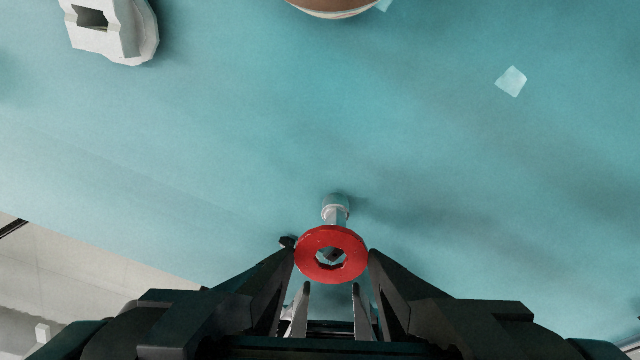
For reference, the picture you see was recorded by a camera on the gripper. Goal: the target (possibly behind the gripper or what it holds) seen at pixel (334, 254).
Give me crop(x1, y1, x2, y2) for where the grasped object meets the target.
crop(270, 200, 380, 310)
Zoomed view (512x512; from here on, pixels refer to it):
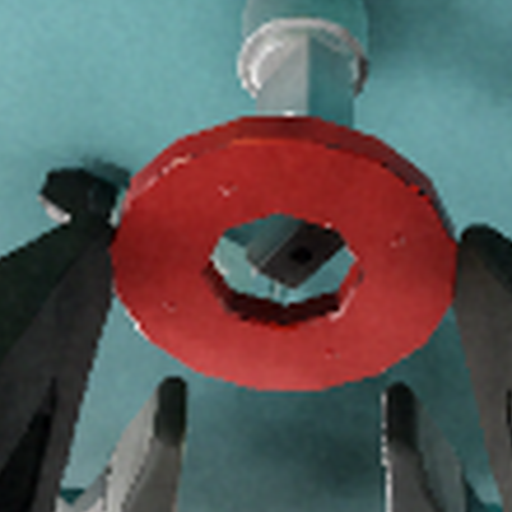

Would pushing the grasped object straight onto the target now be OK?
Not yet. Tilt the grasped object's tail end 3° away from the camera, pivoting on its leading end. Move the grasped object 2.4 mm right and 7.2 mm away from the camera. Then slide it straight on.

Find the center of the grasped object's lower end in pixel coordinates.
[282, 246]

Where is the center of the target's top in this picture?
[301, 255]

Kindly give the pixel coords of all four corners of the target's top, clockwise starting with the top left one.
[249, 269], [308, 215], [354, 241], [294, 293]

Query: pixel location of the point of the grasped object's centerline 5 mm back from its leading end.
[282, 275]

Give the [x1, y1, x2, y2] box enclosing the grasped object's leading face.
[116, 114, 453, 361]

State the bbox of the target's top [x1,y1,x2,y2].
[249, 215, 354, 293]

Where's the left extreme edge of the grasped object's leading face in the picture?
[113, 240]

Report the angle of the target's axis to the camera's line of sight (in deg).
48

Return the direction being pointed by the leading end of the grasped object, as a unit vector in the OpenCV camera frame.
[0.06, -0.48, 0.88]

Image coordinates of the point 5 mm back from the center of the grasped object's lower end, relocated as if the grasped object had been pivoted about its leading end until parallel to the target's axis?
[281, 277]

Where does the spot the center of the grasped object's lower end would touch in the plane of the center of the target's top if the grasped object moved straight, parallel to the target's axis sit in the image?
[283, 217]
